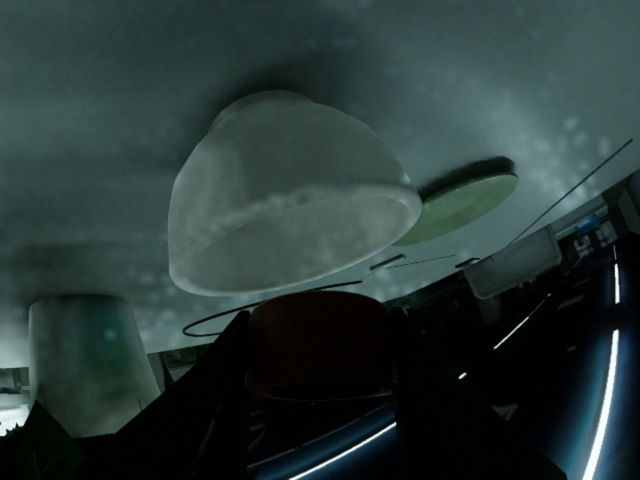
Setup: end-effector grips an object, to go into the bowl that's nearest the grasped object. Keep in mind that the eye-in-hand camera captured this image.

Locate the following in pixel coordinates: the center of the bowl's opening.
(301, 257)

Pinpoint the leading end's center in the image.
(319, 319)

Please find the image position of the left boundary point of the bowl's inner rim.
(196, 289)

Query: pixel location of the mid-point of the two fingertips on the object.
(320, 320)

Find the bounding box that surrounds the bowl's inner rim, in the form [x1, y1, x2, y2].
[186, 197, 410, 294]

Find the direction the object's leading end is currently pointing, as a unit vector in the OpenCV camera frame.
[-0.02, -0.81, 0.59]

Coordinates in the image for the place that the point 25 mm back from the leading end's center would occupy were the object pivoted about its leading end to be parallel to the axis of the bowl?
(341, 386)

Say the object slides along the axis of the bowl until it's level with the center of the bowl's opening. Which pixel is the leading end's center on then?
(300, 254)

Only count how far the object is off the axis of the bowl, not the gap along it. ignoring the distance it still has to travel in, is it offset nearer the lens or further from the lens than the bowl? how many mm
nearer the lens, 4.2 mm

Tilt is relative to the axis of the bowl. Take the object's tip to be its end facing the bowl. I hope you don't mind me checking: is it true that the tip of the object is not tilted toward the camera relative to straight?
Yes

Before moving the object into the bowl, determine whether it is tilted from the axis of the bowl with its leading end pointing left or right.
Right

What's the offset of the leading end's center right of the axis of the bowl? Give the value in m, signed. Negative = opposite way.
-0.0003
